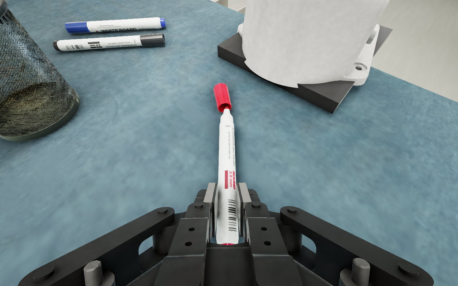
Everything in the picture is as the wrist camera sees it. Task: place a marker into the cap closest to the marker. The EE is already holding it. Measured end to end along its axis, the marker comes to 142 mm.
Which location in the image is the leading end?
[226, 106]
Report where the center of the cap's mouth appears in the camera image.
[224, 107]
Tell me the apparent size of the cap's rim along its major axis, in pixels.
12 px
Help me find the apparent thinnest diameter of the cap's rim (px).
9 px
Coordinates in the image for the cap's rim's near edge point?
[223, 103]
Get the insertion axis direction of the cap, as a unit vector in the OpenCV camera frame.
[-0.17, -0.81, 0.56]
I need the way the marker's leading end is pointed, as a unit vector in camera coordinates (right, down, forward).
[-0.01, -0.80, 0.61]
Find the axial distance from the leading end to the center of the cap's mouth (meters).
0.0014 m
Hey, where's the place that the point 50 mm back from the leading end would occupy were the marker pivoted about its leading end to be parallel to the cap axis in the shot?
[235, 144]
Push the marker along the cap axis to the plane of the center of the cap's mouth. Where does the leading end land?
[226, 106]
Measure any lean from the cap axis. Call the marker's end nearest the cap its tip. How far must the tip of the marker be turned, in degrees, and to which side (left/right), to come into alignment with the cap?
8 degrees, left
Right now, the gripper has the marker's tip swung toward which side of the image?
Right
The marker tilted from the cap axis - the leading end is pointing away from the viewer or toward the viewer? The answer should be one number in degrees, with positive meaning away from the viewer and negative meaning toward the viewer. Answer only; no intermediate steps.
4
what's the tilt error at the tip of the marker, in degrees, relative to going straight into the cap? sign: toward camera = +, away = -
-4°
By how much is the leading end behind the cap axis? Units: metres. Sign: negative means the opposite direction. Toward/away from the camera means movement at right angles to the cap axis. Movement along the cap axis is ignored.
-0.0021
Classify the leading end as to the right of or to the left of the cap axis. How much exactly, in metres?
right, 0.0022 m
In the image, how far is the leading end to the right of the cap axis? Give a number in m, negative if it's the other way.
0.0022
